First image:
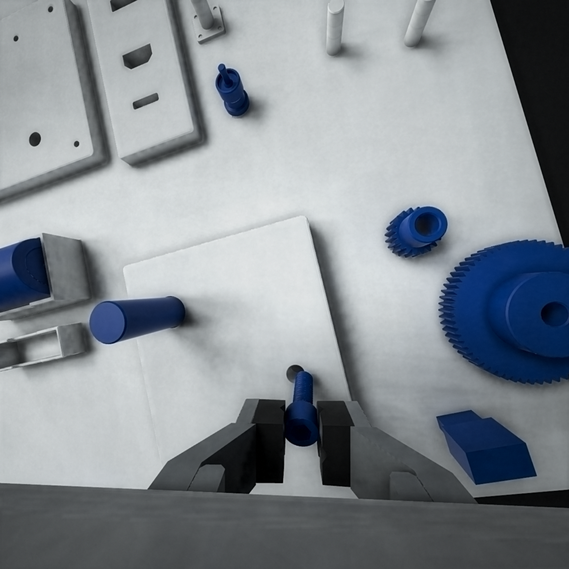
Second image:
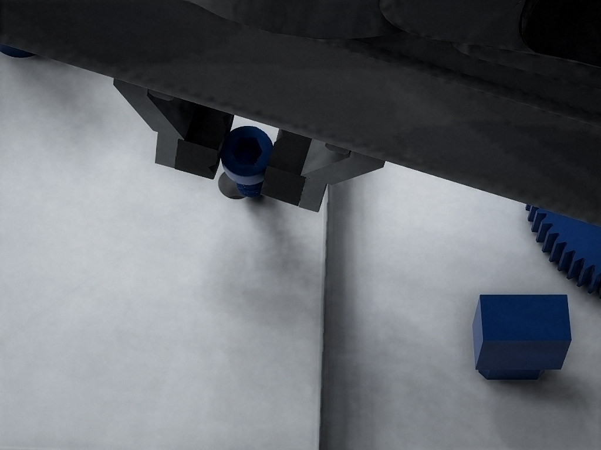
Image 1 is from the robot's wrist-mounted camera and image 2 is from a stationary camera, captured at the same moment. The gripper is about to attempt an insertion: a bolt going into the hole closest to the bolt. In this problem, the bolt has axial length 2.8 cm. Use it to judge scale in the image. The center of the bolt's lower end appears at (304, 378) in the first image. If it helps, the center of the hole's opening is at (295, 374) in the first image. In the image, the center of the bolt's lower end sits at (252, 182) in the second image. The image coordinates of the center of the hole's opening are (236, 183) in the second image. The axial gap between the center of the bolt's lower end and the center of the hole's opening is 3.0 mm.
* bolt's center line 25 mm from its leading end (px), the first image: (301, 424)
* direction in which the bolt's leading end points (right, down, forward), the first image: [0.13, -0.26, 0.96]
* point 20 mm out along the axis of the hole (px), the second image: (236, 141)
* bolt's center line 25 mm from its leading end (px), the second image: (247, 154)
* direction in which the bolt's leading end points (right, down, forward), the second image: [0.03, 0.24, 0.97]
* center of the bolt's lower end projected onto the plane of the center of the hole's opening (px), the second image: (252, 188)
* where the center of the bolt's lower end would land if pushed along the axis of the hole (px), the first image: (304, 375)

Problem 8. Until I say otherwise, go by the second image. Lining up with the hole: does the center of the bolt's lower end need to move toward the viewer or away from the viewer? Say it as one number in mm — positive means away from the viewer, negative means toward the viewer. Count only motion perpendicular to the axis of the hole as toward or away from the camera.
1.4

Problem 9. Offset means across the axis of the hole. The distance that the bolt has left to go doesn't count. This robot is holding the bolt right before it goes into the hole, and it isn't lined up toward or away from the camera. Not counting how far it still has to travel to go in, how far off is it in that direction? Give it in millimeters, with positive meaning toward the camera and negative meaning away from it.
+1.4 mm

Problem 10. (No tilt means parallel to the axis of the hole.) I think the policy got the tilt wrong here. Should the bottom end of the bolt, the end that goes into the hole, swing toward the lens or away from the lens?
toward

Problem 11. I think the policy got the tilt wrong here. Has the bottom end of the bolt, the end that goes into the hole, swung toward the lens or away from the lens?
away

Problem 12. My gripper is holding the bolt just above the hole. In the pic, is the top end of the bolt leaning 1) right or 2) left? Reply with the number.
2

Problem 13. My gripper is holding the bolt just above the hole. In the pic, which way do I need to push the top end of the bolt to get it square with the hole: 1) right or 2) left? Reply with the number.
1

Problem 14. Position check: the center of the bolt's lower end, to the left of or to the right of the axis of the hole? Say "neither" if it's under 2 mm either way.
right

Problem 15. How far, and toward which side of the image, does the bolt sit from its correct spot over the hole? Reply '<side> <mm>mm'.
right 4.0mm
